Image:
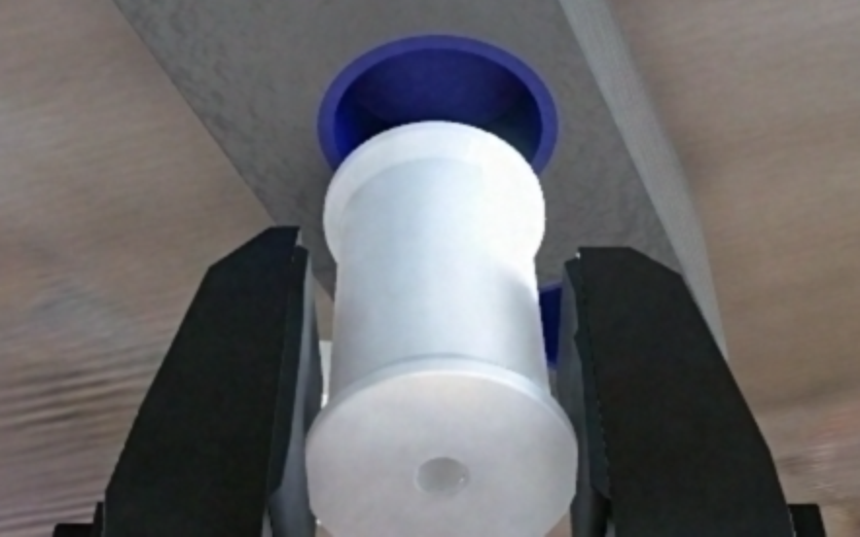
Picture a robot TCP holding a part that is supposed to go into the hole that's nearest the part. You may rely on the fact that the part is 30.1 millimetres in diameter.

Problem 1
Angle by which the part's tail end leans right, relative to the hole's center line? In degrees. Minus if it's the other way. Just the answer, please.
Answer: 1
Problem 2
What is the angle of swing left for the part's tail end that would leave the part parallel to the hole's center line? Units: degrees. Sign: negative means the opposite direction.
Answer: 1
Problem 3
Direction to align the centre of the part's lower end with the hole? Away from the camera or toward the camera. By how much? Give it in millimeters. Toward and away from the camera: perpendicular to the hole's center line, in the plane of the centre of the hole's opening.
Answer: away, 1 mm
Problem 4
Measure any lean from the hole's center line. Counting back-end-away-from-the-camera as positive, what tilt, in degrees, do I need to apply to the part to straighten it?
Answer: 9 degrees
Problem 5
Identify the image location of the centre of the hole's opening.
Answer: (437, 131)
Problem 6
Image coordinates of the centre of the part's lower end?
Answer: (434, 213)
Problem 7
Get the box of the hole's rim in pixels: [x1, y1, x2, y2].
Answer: [333, 48, 541, 206]
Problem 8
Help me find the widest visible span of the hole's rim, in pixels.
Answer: 209 px
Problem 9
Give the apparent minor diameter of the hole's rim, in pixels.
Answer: 157 px
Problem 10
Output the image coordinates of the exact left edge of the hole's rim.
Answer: (333, 131)
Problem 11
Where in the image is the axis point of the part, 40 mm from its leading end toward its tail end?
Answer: (439, 418)
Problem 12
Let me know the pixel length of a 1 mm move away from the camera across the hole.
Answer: 5.1
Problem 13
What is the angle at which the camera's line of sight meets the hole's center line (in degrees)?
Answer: 41°
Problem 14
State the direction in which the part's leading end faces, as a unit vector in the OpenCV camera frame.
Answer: [-0.04, -0.54, 0.84]
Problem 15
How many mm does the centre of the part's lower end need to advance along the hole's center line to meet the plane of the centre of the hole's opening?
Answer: 18 mm
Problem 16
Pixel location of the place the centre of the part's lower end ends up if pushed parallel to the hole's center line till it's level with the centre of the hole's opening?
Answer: (434, 128)
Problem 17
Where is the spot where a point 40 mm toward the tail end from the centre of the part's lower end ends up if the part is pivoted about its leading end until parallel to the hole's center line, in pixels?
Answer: (433, 456)
